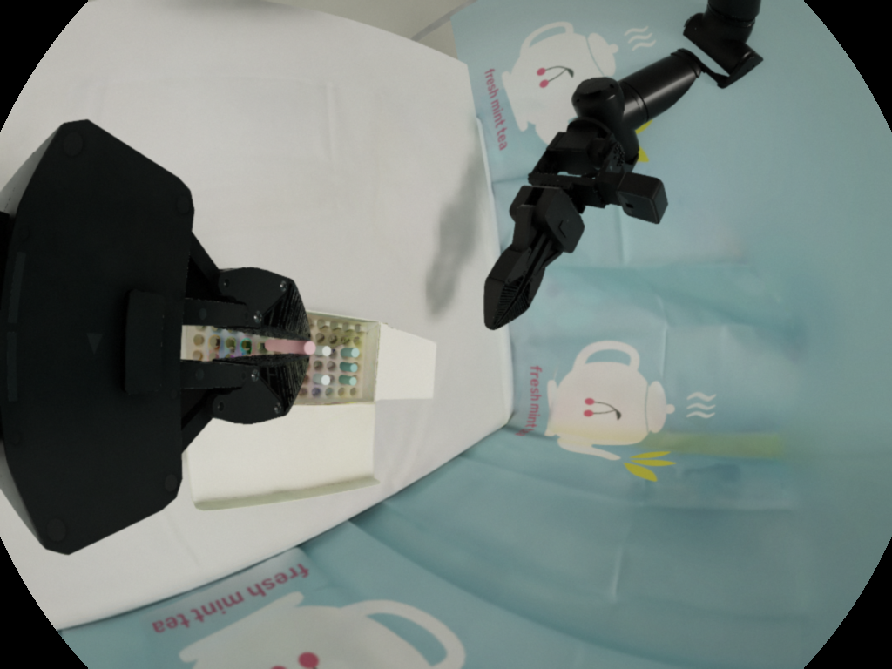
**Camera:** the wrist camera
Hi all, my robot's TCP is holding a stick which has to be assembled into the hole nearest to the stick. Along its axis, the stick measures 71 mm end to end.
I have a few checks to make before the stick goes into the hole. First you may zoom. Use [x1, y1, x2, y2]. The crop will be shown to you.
[220, 290, 320, 390]
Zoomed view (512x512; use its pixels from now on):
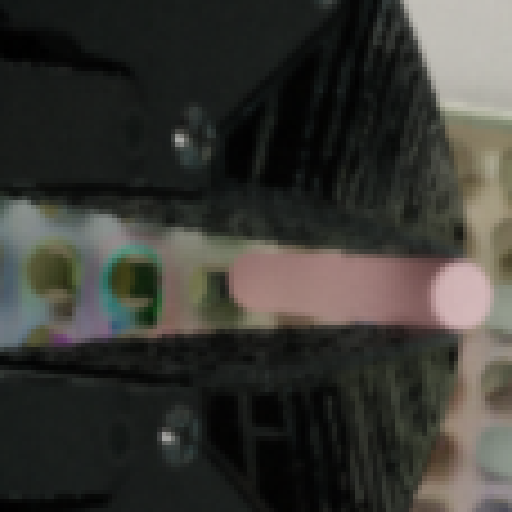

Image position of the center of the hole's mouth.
(214, 288)

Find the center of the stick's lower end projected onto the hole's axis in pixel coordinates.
(269, 294)

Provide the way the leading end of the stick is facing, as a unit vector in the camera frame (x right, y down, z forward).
[-0.76, 0.00, 0.65]

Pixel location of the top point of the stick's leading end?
(257, 251)

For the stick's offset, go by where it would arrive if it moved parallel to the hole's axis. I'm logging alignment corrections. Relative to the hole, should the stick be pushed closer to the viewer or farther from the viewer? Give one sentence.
It should be pushed farther from the viewer.

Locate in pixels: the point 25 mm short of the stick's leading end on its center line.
(315, 285)

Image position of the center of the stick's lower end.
(254, 280)

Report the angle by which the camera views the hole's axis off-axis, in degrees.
16

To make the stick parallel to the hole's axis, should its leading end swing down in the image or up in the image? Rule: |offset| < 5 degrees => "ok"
ok

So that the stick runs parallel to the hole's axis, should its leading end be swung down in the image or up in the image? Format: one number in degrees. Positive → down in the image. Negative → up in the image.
0

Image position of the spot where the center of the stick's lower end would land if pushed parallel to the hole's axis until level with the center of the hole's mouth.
(200, 275)

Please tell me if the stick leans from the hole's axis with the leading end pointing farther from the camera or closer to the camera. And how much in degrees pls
2 degrees closer
